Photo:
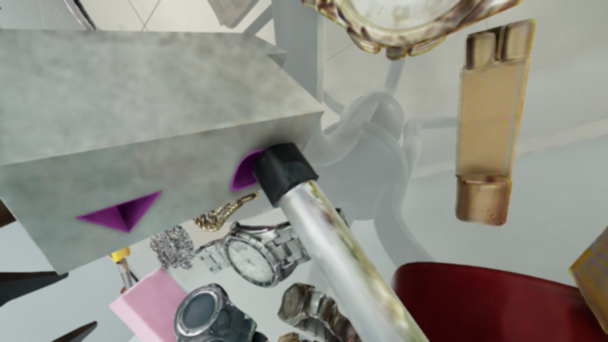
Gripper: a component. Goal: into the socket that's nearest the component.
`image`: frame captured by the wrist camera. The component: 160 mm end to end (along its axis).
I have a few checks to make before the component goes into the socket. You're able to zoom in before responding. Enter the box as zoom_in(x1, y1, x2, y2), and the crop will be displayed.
zoom_in(170, 60, 400, 290)
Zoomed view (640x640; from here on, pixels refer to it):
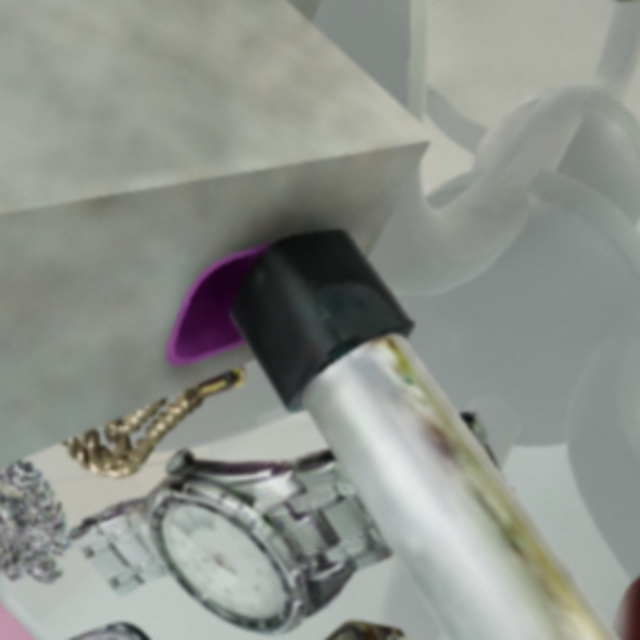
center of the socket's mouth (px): [239, 303]
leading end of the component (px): [286, 269]
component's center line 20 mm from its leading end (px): [382, 414]
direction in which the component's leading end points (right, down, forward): [-0.54, -0.76, 0.36]

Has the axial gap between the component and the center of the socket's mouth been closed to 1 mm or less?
yes
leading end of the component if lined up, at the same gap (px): [241, 306]
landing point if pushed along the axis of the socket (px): [284, 266]
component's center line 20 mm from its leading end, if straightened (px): [401, 400]

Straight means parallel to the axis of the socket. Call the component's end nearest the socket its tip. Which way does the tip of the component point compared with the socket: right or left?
Right

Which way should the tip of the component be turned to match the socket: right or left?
Left
